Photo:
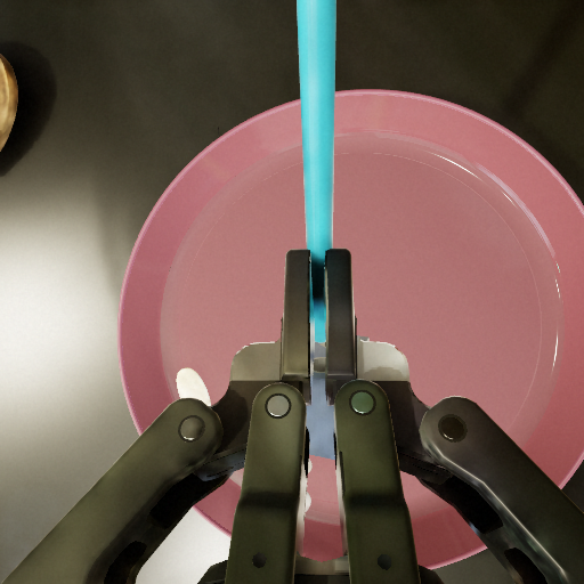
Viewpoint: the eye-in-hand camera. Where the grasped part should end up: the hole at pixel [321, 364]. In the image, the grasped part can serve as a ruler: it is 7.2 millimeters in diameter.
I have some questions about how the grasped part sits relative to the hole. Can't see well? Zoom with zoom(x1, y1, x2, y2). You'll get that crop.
zoom(240, 240, 400, 400)
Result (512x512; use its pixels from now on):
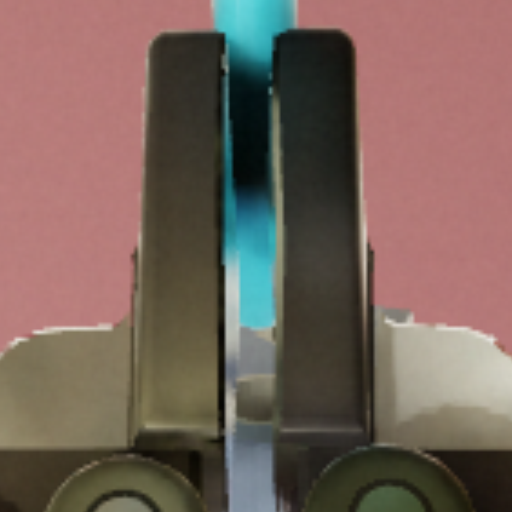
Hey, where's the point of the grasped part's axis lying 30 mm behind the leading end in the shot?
[255, 110]
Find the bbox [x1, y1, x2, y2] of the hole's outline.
[223, 378, 297, 421]
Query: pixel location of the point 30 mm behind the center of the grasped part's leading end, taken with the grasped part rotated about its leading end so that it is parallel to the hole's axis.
[254, 42]
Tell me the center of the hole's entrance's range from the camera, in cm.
16.1 cm
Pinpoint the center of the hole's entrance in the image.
[260, 399]
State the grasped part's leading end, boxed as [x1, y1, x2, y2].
[224, 279, 292, 333]
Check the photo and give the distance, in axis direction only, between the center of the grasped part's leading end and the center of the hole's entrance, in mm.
7.5 mm
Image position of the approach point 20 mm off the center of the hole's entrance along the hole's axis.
[258, 231]
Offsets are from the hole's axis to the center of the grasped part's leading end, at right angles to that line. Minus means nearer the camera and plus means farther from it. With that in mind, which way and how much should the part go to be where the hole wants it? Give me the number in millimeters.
-6.4 mm
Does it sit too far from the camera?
Yes.
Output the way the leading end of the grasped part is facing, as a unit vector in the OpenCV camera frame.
[0.05, 0.67, 0.74]
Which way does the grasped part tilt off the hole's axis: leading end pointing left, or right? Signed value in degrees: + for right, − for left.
0
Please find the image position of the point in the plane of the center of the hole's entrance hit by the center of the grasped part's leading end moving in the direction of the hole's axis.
[259, 365]
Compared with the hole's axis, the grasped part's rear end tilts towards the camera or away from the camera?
towards
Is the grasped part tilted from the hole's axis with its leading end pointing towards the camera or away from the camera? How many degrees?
away, 22 degrees
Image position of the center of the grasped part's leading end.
[258, 306]
